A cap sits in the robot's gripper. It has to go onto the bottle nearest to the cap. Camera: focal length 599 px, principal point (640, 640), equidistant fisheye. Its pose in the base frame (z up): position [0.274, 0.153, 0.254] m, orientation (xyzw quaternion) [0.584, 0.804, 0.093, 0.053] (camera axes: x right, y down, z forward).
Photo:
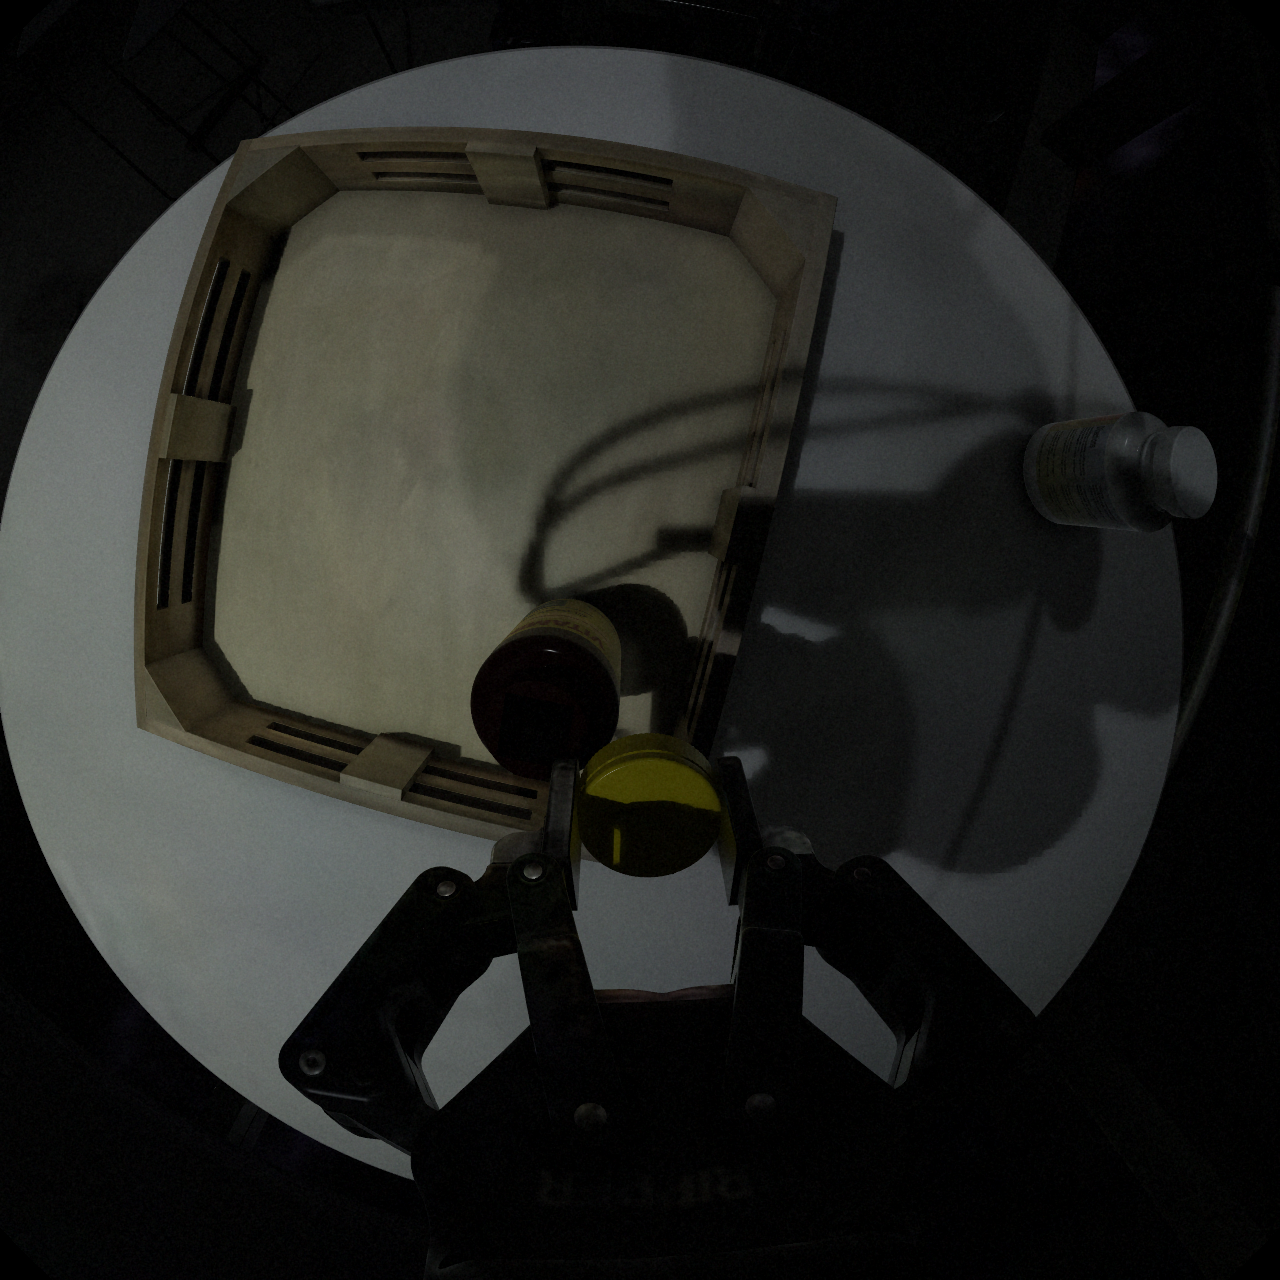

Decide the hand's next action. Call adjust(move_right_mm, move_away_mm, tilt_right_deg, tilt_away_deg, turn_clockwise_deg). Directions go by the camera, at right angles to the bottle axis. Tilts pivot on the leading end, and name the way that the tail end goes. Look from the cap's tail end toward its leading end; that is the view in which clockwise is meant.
adjust(-35.4, -8.7, -1, -5, 0)

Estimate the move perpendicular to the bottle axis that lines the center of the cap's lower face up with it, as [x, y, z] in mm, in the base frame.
[-2.7, -36.4, 0.0]

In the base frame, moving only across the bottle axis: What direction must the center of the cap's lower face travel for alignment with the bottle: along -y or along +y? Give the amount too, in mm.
-y, 36.4 mm
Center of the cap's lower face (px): (647, 794)
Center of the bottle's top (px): (534, 731)
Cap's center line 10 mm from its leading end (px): (649, 814)
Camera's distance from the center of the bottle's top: 18.3 cm
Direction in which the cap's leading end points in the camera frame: [-0.02, -0.29, 0.96]
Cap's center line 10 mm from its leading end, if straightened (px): (649, 811)
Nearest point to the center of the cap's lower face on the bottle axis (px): (527, 750)
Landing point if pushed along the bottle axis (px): (646, 773)
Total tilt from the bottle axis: 5°
